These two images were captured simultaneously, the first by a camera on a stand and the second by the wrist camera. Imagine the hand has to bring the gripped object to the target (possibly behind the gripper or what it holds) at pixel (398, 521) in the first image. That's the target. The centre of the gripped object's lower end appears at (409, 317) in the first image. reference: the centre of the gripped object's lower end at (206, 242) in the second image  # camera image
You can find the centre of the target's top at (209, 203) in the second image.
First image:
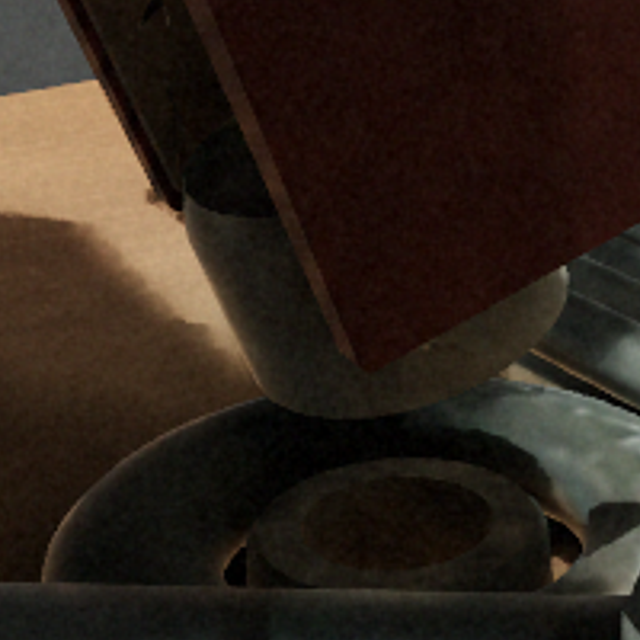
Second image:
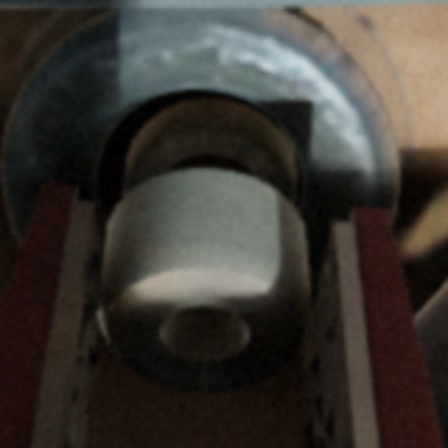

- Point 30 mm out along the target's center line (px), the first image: (361, 107)
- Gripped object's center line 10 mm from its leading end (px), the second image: (204, 306)
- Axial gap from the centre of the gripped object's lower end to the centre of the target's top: 1.53 cm
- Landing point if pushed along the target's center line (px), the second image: (208, 187)
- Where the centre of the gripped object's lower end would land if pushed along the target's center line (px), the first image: (424, 511)
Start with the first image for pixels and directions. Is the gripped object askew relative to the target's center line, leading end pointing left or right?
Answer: Right
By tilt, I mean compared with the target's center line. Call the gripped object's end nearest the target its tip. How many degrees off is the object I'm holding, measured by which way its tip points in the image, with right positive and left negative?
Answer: 15°
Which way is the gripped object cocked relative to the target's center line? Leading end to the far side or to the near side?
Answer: Far side
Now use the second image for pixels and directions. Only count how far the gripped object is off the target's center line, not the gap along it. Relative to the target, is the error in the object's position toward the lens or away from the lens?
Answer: Toward the lens
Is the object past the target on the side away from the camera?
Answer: No
